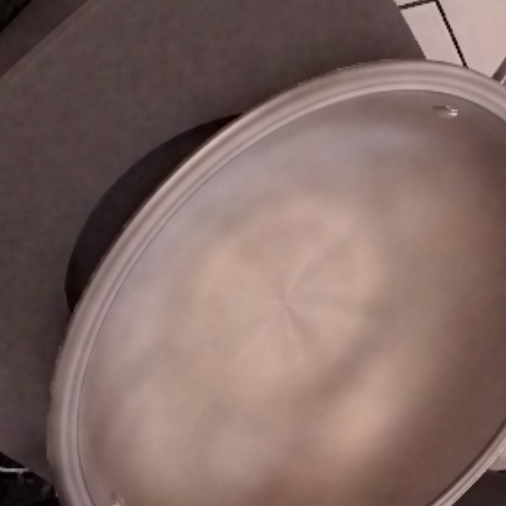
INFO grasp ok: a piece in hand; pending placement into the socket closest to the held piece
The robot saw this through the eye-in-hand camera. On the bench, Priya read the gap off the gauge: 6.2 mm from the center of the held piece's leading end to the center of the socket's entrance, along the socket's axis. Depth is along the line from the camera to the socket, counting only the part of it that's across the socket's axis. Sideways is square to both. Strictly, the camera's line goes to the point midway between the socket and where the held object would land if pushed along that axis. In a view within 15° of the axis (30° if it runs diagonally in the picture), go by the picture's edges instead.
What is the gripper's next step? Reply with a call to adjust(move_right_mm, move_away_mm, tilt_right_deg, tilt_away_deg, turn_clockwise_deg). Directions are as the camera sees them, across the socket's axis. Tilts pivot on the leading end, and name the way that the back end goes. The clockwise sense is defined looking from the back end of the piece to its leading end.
adjust(-3.6, 1.4, -11, 1, 0)

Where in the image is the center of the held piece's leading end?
(282, 300)

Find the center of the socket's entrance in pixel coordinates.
(259, 295)

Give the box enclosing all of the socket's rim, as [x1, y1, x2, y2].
[64, 110, 429, 430]

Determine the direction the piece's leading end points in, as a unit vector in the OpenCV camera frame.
[-0.28, -0.40, 0.87]

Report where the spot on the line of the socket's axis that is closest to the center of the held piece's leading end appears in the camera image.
(268, 314)

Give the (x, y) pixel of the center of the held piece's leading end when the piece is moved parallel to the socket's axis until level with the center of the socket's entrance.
(273, 282)

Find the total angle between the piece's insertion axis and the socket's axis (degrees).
11 deg
